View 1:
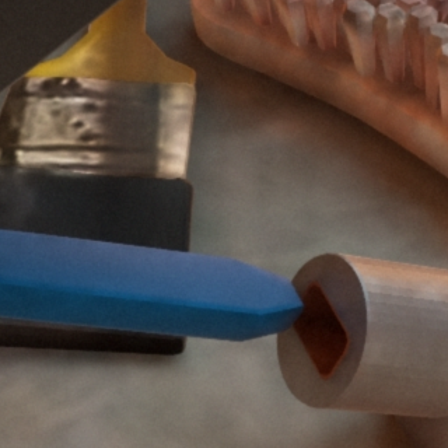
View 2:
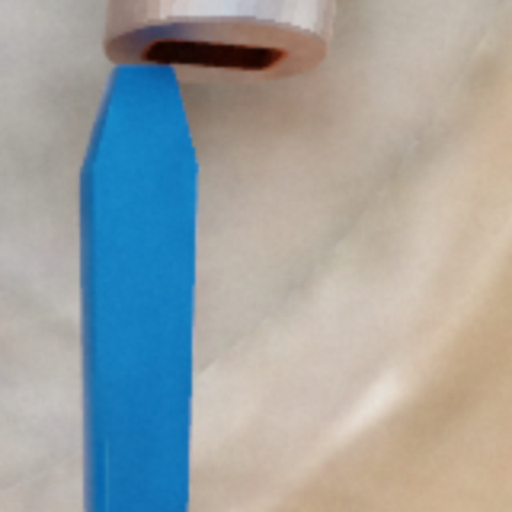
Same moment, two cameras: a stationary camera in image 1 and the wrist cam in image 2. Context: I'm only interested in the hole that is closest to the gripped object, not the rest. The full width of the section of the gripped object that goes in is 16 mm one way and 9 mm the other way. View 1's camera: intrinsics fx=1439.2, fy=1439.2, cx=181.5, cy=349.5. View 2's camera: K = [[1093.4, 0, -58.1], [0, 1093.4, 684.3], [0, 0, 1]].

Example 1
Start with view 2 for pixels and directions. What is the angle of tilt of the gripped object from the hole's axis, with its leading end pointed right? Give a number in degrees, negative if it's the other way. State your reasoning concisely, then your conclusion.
Leading end at (139, 71)
50 mm back along its center line: (136, 438)
If it were straight, that would be at (98, 437)
The difference has a component of 38.2 px right
At about 6.71 px/mm, that's 38.2 / 6.71 = 5.7 mm
Its back end leans asin(5.7 / 50) = 7° that way, so its leading end points left
So: -7
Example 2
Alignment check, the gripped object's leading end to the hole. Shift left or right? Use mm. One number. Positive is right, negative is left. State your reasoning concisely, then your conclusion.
Leading end at (139, 71), hole at (212, 55)
Gap along the axis ≈ 2.1 mm
Pushed straight in, it lands at (140, 54)
Its miss has a component of 71.9 px left
Scale that way ≈ 7.35 px/mm
Offset = 71.9 / 7.35 = 9.8 mm
So: +9.8
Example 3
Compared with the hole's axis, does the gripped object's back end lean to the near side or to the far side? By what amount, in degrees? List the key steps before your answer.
If it were straight, the gripped object would be seen about 76° from end-on
It's seen about 73° from end-on
Its back end leans 76 - 73 = 3° to the near side, so its leading end points to the far side
So: near side, 3°
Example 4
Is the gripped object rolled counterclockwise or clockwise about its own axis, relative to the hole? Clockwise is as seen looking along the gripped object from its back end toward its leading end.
clockwise
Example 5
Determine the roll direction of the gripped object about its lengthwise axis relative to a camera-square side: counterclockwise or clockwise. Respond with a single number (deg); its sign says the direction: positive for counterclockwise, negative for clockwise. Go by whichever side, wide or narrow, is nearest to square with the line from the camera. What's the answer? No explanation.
-16
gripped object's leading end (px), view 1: (287, 305)
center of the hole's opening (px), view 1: (319, 330)
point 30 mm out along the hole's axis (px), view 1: (186, 314)
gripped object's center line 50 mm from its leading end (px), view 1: (75, 281)
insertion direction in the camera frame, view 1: [0.86, 0.09, 0.50]
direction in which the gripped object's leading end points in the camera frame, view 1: [0.79, 0.07, 0.60]
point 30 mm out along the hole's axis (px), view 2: (183, 287)
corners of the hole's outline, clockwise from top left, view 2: (157, 38), (288, 50), (264, 71), (141, 60)
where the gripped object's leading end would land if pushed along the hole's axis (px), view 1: (296, 306)
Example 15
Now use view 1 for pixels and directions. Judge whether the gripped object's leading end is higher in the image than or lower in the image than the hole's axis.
higher
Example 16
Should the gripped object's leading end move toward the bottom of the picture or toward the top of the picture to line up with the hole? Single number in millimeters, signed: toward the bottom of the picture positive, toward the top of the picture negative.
+4.0
